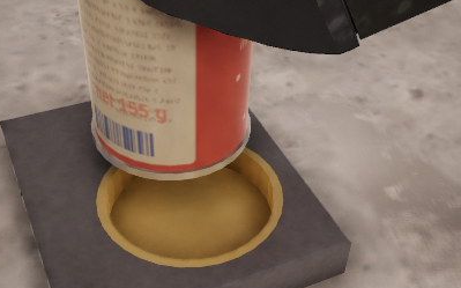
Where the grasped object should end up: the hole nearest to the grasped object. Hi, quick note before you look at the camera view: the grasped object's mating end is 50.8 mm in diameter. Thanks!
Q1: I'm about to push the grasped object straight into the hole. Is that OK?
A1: No. Move the grasped object 5 mm right and 24 mm closer to the camera. Then guide it straight in.

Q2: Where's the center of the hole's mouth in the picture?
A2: (190, 194)

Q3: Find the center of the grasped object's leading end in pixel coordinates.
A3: (172, 126)

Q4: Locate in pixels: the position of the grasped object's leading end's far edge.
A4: (171, 80)

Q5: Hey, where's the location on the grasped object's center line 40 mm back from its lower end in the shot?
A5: (168, 16)

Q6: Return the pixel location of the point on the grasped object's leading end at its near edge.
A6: (173, 181)

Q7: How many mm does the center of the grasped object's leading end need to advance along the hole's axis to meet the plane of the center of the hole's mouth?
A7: 8 mm

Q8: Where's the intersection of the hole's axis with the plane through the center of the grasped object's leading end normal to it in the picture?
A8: (190, 175)

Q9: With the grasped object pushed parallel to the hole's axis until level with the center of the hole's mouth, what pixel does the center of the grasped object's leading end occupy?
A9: (172, 144)
